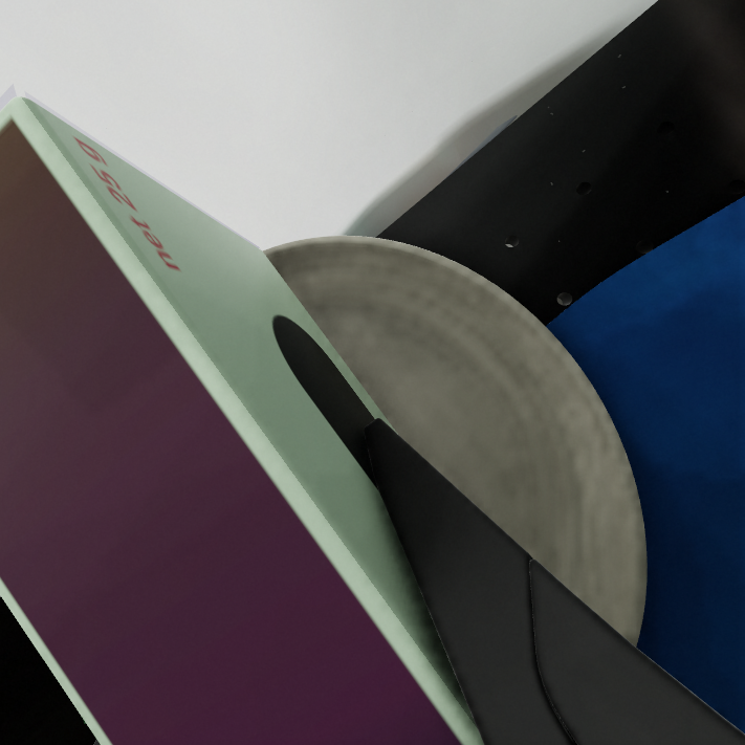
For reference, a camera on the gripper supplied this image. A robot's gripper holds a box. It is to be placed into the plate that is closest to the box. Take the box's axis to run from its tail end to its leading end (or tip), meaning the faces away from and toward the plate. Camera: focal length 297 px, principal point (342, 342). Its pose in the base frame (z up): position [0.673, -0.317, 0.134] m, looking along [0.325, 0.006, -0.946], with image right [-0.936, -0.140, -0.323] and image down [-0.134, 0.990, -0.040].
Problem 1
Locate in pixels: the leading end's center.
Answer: (325, 436)

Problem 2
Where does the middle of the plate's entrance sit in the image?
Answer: (309, 495)

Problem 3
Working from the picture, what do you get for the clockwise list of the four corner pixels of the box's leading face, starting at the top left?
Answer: (173, 321), (261, 248), (493, 562), (390, 622)

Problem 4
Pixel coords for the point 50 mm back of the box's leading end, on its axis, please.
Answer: (264, 561)

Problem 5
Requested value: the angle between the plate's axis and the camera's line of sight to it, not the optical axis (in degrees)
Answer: 35°

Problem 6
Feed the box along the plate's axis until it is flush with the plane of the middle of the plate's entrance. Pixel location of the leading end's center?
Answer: (343, 424)

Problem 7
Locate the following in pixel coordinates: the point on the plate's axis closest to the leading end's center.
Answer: (286, 520)

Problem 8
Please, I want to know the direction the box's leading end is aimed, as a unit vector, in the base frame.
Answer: [0.21, -0.06, -0.98]

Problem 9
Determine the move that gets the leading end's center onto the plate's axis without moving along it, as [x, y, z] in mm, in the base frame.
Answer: [9.4, 29.6, 0.0]

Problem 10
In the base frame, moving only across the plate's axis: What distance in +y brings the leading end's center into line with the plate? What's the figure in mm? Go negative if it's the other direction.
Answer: +29.6

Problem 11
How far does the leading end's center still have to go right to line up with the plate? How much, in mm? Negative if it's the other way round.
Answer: -13.7

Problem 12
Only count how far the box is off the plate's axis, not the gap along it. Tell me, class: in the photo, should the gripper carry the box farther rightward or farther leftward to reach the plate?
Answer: It should carry it farther leftward.

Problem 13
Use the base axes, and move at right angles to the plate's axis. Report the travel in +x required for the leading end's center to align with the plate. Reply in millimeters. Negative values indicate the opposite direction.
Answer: +9.4

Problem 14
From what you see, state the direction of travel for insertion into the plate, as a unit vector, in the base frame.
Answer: [0.00, 0.00, -1.00]

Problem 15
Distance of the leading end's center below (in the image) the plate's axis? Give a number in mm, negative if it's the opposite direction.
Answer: -27.9

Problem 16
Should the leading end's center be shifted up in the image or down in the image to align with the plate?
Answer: Down

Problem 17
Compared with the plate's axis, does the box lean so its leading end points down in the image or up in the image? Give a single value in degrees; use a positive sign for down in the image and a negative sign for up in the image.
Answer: -5

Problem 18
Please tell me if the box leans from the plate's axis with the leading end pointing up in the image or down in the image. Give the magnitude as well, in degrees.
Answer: Up, 5°
